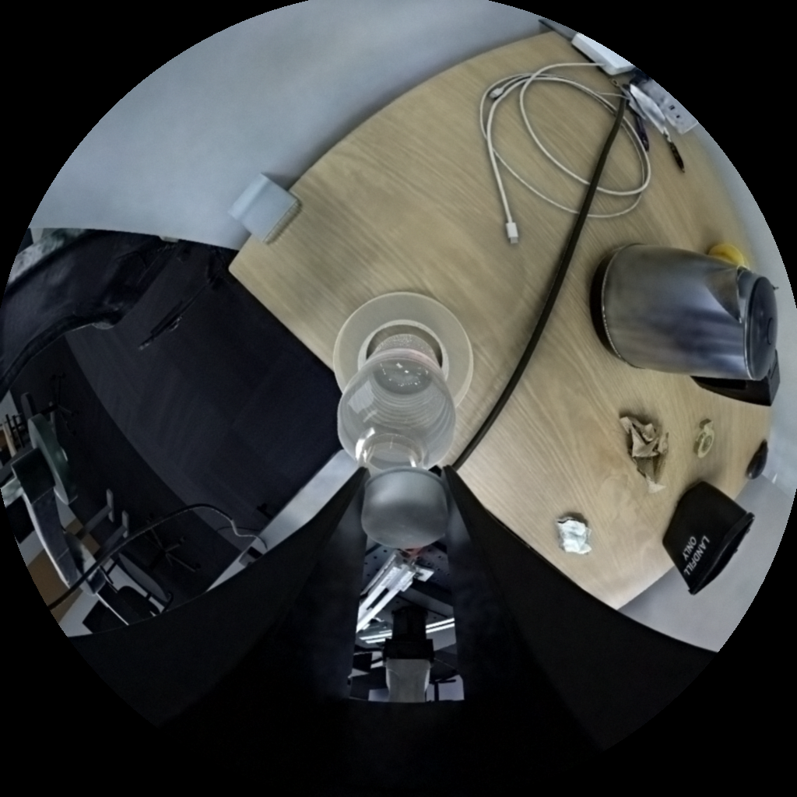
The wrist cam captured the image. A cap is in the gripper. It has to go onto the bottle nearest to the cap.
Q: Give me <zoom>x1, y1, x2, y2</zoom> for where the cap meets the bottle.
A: <zoom>350, 420, 500, 570</zoom>
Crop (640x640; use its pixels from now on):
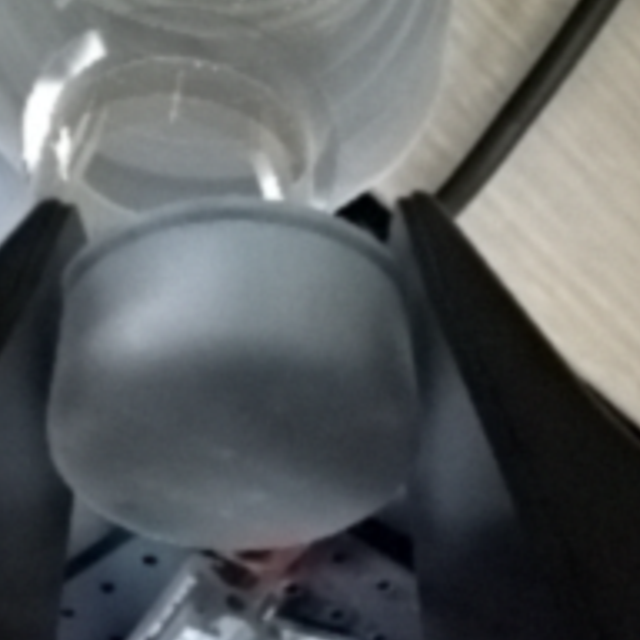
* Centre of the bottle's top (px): [170, 222]
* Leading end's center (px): [236, 333]
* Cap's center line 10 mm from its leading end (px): [234, 434]
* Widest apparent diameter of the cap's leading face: 374 px
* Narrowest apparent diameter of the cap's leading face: 251 px
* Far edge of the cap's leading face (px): [221, 444]
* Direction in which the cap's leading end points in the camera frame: [0.03, -0.45, 0.89]
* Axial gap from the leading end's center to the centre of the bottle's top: 14.8 mm
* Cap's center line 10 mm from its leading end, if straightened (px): [232, 422]
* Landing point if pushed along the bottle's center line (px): [241, 226]

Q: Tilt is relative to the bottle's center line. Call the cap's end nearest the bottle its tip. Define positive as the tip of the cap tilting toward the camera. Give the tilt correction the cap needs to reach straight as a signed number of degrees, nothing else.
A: -8

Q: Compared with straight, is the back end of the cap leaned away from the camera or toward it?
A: Away from the camera

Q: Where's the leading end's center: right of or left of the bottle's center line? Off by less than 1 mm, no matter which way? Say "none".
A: Right
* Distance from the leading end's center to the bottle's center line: 6.2 mm
